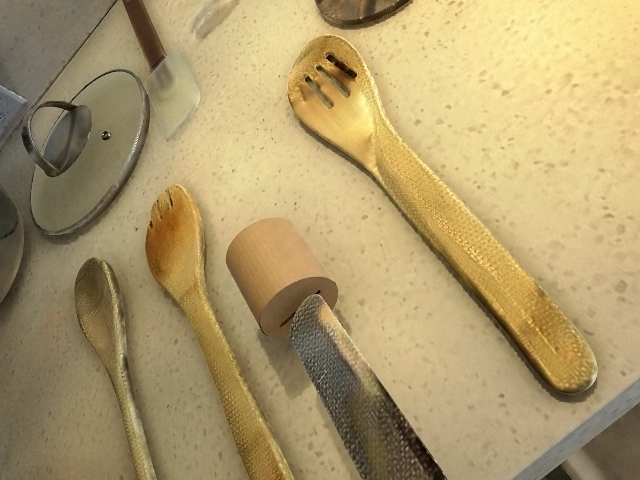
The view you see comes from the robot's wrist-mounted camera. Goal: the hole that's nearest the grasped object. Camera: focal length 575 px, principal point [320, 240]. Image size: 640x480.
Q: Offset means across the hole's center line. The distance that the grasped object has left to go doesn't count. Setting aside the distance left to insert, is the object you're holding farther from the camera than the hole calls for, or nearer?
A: Nearer
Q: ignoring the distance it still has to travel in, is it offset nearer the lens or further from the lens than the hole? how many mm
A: nearer the lens, 5.7 mm
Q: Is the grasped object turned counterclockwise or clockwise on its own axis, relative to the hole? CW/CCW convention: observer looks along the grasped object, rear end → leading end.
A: counterclockwise
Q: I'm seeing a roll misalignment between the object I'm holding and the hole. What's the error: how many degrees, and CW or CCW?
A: 13° CCW
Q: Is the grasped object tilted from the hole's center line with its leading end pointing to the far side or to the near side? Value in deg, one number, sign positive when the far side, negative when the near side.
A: +19
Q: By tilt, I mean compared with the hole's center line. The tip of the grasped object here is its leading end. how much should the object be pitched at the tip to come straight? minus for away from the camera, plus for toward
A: +19°
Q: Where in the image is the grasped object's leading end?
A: [299, 308]
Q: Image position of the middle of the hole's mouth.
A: [300, 308]
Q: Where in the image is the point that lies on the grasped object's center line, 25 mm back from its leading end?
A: [316, 335]
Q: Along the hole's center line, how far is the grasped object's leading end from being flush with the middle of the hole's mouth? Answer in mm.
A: 3.5 mm
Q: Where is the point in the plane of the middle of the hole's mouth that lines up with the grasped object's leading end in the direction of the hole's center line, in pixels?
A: [296, 303]
